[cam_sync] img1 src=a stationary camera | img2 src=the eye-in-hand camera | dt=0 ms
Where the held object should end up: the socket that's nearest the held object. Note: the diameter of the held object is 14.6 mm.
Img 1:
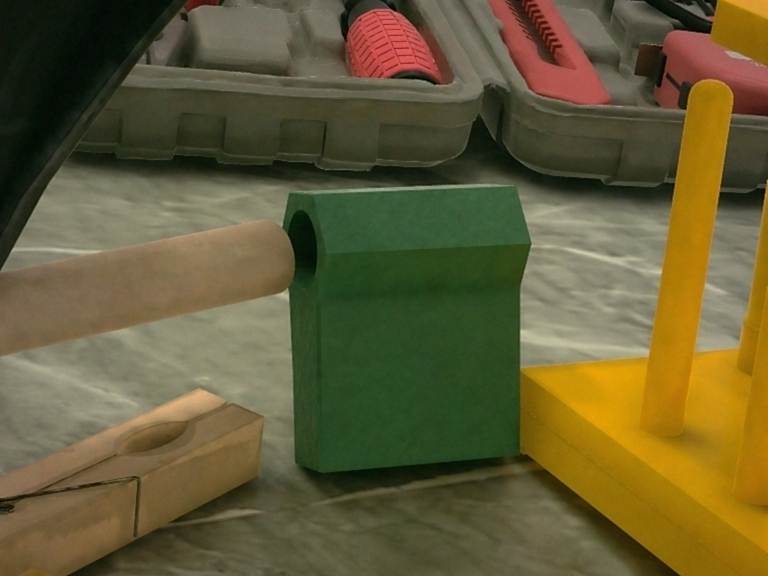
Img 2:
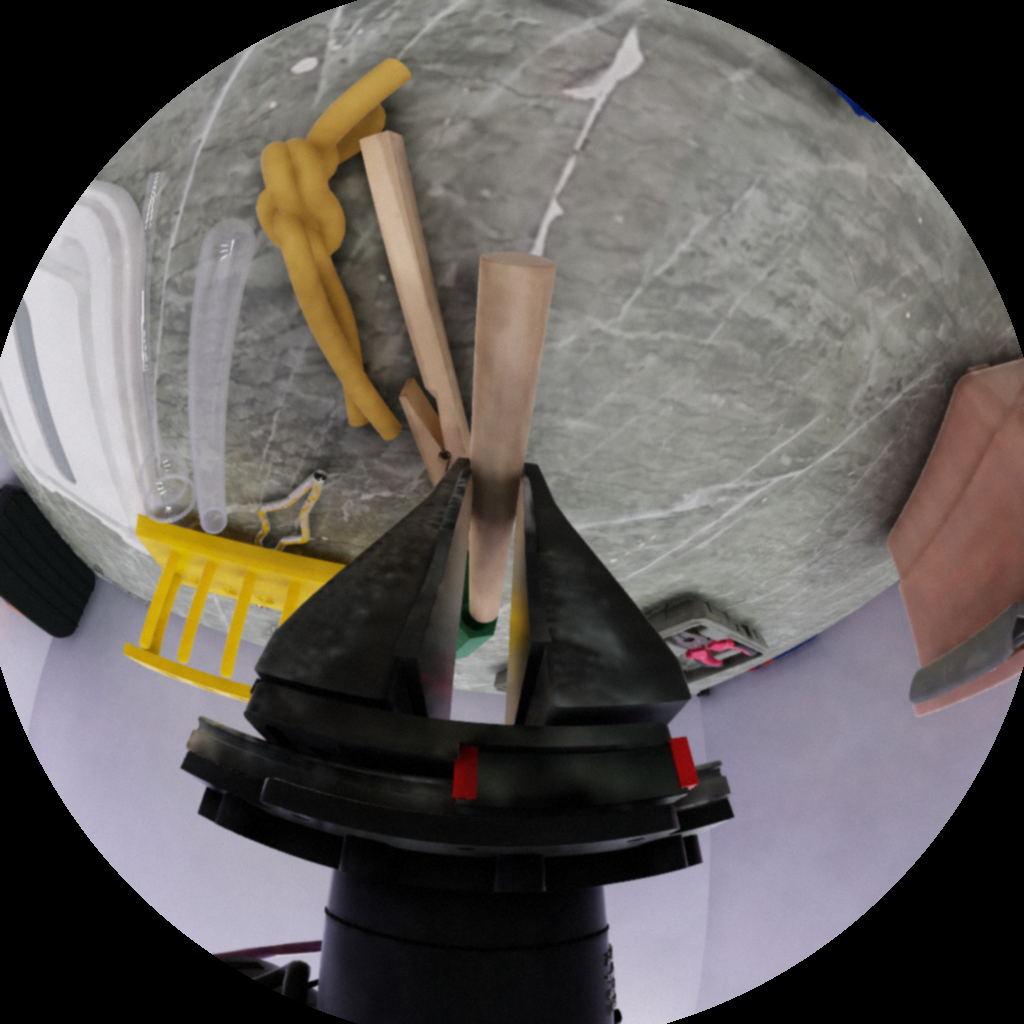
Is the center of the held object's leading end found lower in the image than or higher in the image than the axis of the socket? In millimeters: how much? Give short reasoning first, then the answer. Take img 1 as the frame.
Leading end at [270, 256], socket at [302, 249]
Gap along the axis ≈ 5.4 mm
Pushed straight in, it lands at [297, 255]
Its miss has a component of 5.3 px down in the image
Scale that way ≈ 5.17 px/mm
Offset = 5.3 / 5.17 = 1.0 mm
So: Lower, 1.0 mm

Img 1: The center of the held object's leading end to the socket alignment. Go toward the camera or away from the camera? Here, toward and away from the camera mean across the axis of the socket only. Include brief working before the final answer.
Img 1: leading end at [270, 256], socket at [302, 249]
Img 2: leading end at [484, 609], socket at [476, 616]
Let g be the gap along the axis, d the offset away from img 1's camera, and s the offset downward in img 1
s ≈ 1.0 mm
In img 1 it looks 6.1 mm out along the axis: 0.93 g + 0.37 d = 6.1
In img 2 it looks 5.2 mm out along the axis: 0.49 g + 0.75 d + 0.45 s = 5.2
Solving: g = 5.5 mm, d = 2.8 mm
So: Toward

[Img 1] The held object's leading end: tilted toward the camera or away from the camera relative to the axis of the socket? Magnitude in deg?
Away, 17°
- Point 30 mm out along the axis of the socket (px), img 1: [154, 257]
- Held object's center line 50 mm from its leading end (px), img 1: [55, 302]
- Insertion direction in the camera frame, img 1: [0.91, -0.05, 0.40]
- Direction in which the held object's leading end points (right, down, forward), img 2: [-0.10, 0.64, 0.77]
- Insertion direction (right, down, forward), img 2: [-0.41, 0.58, 0.70]
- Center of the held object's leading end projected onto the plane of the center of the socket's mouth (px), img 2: [480, 613]
